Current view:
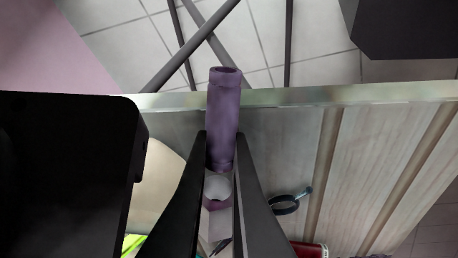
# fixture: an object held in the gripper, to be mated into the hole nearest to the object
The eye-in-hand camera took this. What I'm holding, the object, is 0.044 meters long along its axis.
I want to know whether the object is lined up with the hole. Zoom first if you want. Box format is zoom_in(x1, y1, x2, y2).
zoom_in(120, 60, 300, 240)
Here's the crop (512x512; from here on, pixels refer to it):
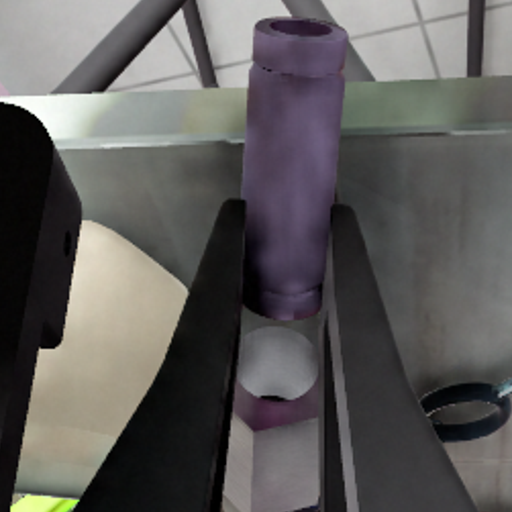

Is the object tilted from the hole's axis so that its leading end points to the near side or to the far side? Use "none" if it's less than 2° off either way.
Near side

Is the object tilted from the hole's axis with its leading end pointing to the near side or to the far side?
Near side

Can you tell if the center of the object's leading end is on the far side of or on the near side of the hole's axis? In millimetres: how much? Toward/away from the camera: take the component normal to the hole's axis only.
Far side, 1.5 mm

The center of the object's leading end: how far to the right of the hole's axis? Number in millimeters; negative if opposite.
+0.1

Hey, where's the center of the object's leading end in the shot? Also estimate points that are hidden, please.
(281, 299)

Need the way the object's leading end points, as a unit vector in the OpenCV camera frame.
[-0.07, 0.90, 0.43]

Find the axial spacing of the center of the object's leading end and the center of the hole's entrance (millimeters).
17.4 mm

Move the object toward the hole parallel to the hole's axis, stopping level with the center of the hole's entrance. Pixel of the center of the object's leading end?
(277, 353)
